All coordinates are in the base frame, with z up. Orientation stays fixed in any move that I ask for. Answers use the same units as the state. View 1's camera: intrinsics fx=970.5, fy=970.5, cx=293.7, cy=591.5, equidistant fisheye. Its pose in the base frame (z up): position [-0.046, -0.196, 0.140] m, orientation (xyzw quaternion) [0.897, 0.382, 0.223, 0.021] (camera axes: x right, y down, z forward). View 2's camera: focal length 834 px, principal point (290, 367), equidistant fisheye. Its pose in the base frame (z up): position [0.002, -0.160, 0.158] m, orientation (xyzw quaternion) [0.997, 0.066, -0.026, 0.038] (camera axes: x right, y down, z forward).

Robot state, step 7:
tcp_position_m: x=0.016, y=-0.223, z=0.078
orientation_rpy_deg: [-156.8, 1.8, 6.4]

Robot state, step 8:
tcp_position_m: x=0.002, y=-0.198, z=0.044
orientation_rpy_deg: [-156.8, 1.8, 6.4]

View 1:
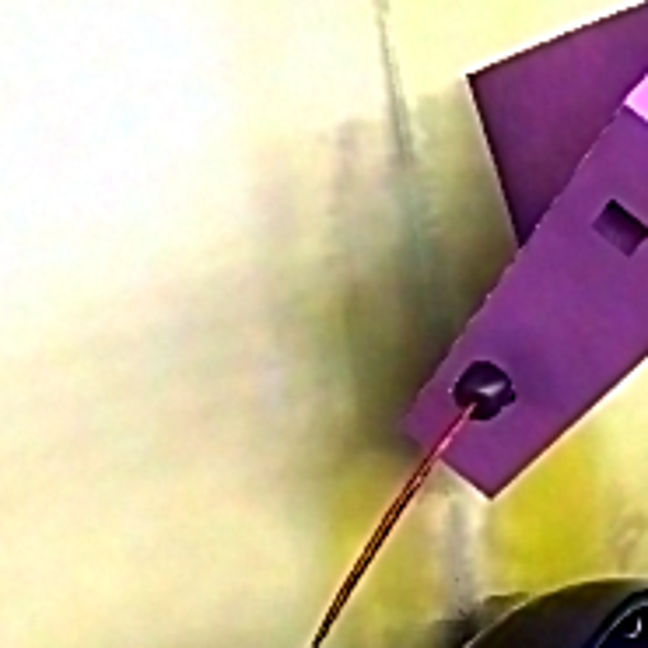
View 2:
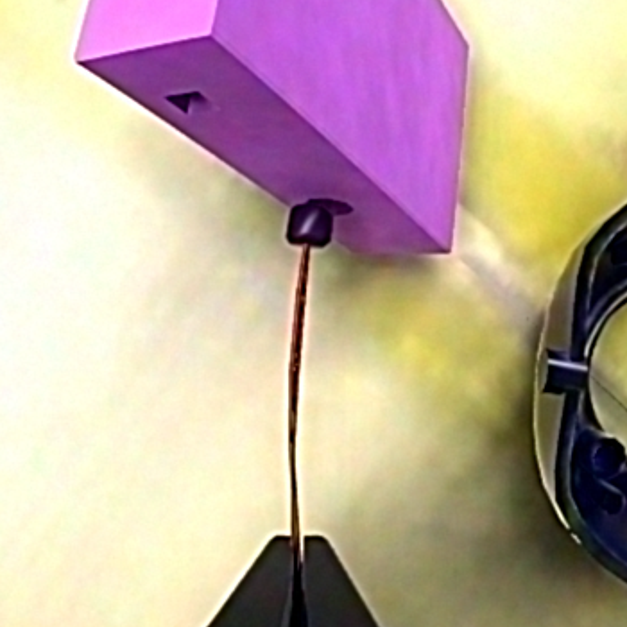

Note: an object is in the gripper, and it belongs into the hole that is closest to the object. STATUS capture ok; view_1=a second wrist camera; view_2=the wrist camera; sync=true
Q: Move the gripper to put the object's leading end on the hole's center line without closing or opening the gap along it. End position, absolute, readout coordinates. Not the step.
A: x=0.005, y=-0.199, z=0.041
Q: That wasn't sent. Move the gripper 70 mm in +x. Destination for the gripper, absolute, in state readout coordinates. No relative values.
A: x=0.072, y=-0.198, z=0.044
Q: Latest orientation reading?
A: [-156.8, 1.8, 6.4]
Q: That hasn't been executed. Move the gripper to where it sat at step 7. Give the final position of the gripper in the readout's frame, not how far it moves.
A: x=0.016, y=-0.223, z=0.078
